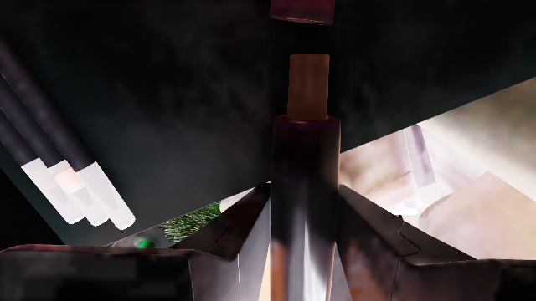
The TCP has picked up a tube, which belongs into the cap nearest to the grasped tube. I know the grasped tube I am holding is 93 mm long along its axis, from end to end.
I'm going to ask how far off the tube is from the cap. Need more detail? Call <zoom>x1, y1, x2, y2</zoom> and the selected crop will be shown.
<zoom>230, 10, 420, 200</zoom>
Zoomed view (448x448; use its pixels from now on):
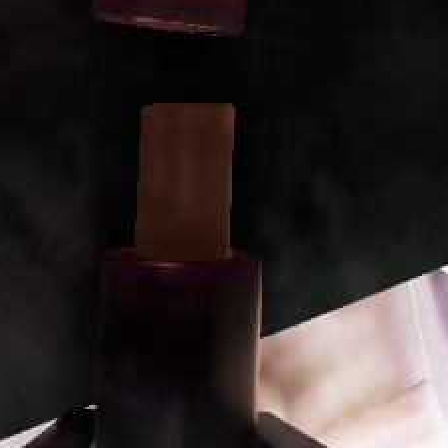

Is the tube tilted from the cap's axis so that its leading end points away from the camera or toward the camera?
away

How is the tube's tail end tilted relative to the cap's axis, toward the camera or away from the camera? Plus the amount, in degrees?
5 deg toward

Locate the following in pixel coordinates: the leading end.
(187, 104)

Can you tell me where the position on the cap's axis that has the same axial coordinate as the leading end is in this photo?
(155, 99)

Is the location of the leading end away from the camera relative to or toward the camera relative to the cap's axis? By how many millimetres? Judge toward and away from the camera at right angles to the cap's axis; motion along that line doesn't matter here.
Can't tell exactly from this view: somewhere between 6 mm toward and 10 mm away. I'd look again from closer, or from another side.

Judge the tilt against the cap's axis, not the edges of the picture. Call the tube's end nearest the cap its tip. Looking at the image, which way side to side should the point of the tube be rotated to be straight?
Right

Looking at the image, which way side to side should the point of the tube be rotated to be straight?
Right

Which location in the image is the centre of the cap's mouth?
(165, 25)

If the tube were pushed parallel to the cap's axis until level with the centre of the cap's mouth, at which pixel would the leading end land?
(199, 28)
